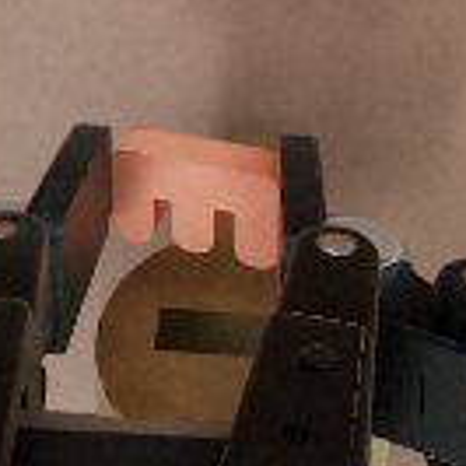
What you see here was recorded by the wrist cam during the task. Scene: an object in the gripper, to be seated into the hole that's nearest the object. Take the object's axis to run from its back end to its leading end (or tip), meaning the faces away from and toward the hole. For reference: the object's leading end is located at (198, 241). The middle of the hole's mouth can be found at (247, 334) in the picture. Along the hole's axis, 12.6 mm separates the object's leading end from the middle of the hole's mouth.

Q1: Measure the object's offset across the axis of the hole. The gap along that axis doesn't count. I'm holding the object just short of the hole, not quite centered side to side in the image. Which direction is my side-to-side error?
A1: Leftward.
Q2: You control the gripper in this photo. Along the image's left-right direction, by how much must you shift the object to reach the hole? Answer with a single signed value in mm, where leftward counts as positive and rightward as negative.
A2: -10.3 mm
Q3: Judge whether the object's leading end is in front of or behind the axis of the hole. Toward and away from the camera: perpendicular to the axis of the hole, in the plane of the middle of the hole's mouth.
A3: Behind
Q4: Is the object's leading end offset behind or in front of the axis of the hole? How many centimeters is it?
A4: 0.88 cm behind
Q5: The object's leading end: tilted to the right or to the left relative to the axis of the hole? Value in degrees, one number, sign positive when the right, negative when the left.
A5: 1
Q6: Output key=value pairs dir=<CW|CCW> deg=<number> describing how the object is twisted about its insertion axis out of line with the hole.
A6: dir=CW deg=12
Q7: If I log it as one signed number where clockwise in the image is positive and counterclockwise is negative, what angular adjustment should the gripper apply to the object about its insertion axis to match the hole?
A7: -12°
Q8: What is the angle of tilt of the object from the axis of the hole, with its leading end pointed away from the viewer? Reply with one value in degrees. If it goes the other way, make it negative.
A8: 1
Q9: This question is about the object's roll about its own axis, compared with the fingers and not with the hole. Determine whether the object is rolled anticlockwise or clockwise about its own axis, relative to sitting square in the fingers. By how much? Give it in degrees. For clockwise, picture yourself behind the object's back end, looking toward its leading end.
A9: 12 degrees clockwise
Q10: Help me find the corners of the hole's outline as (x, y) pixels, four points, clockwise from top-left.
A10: (159, 307), (336, 319), (341, 363), (153, 350)
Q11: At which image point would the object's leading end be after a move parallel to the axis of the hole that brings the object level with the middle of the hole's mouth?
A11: (195, 293)
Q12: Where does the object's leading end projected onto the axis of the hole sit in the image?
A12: (252, 280)
